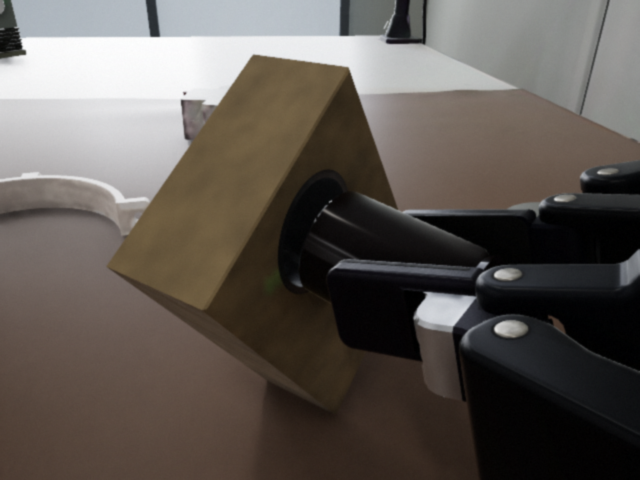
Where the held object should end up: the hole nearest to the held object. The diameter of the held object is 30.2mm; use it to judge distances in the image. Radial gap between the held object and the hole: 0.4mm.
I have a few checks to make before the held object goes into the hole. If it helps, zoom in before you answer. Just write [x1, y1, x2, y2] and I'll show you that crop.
[220, 110, 440, 330]
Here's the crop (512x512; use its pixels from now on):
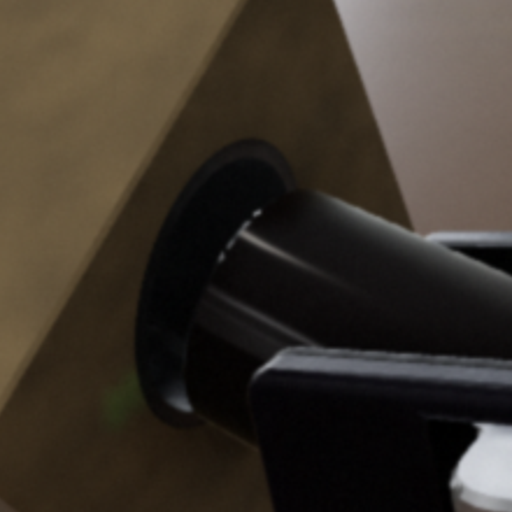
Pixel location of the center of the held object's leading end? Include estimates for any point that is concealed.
[258, 304]
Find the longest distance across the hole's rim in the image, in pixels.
263 px
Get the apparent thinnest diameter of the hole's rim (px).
128 px
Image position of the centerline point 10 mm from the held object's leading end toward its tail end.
[328, 339]
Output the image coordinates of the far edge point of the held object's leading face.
[307, 319]
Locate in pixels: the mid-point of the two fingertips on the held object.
[353, 382]
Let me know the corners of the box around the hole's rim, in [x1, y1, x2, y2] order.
[146, 157, 292, 411]
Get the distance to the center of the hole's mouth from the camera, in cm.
14.6 cm
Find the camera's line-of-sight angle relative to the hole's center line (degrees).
61°
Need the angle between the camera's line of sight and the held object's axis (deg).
64°
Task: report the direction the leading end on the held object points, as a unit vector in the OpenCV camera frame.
[-0.79, -0.40, 0.46]
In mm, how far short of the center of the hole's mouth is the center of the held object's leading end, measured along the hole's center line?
3.3 mm
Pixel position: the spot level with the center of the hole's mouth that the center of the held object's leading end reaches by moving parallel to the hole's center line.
[235, 296]
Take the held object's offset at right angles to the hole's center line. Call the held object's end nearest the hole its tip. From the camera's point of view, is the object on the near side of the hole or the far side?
The far side.
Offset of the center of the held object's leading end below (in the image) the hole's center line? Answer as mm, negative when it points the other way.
0.8
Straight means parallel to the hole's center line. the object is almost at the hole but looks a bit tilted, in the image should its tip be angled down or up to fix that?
its tip should be angled down.
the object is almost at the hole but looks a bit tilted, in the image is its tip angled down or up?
its tip is angled up.
